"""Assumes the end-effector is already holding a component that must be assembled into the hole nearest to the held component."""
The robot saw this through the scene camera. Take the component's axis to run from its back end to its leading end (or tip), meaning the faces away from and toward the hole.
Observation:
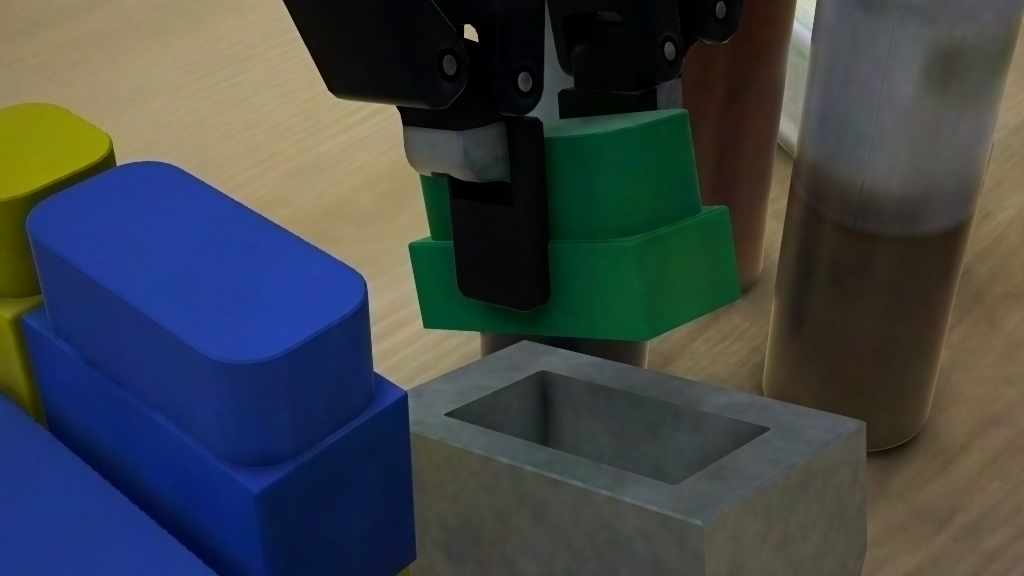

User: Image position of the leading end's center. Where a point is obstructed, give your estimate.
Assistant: (576, 313)

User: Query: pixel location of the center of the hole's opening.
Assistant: (601, 421)

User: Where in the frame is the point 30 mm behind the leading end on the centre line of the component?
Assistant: (552, 171)

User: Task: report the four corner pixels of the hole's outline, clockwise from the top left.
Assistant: (441, 414), (541, 369), (772, 428), (675, 485)

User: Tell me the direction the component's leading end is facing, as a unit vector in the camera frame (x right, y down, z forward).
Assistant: [0.17, 0.97, 0.19]

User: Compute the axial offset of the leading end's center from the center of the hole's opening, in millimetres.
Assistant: 25.2 mm

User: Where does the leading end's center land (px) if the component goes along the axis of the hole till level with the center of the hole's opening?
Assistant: (584, 425)

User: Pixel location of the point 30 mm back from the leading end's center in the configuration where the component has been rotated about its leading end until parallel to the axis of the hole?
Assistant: (566, 172)

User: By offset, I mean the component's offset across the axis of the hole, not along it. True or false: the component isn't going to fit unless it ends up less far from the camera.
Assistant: False

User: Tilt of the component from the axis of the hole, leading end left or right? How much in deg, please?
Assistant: Right, 5.4°

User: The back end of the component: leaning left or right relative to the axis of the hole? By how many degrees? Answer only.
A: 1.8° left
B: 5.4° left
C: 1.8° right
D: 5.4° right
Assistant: B

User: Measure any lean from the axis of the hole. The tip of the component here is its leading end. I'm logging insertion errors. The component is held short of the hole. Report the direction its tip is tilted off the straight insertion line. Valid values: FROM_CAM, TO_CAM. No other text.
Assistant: TO_CAM

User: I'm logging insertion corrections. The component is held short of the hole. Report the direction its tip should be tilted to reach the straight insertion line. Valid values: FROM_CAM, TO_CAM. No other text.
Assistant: FROM_CAM

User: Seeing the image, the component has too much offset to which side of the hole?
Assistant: The left

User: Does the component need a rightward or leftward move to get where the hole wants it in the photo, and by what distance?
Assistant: Rightward, 3.7 mm
